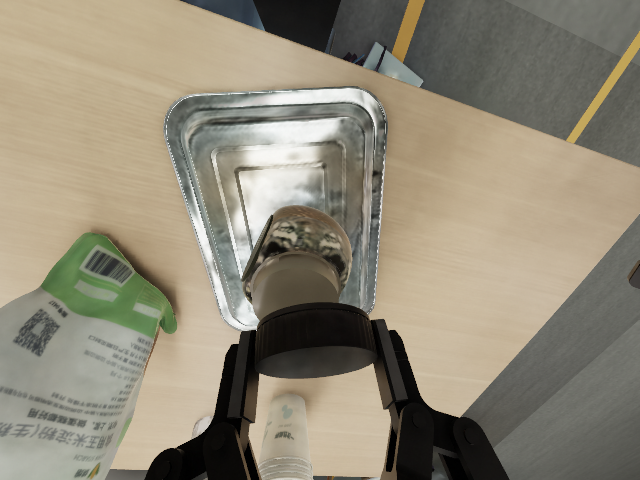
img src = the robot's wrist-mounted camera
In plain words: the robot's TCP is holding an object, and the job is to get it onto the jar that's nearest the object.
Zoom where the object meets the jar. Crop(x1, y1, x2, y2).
crop(170, 150, 410, 390)
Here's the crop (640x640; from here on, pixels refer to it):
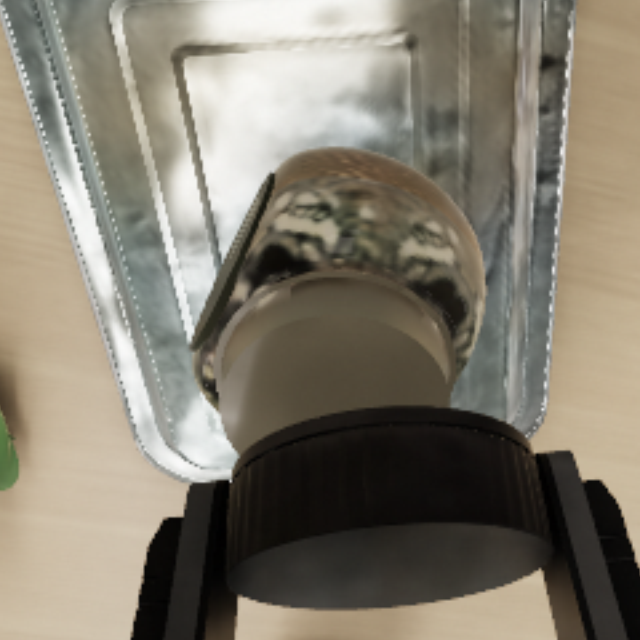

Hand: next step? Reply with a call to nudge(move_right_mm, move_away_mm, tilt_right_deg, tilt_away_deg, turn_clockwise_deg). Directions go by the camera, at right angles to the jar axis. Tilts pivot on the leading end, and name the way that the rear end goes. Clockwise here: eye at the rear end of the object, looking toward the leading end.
nudge(-10.7, -0.1, -2, -23, 0)

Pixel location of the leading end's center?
(384, 473)

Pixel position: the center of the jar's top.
(336, 411)

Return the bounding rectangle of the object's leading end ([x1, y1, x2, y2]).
[231, 404, 532, 520]

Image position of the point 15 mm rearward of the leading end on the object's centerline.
(389, 548)

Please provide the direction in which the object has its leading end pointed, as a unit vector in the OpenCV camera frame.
[-0.08, -0.75, 0.65]

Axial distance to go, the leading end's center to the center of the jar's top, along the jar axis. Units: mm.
19.3 mm

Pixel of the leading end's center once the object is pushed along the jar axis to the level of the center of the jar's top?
(380, 410)

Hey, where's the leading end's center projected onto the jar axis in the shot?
(333, 474)
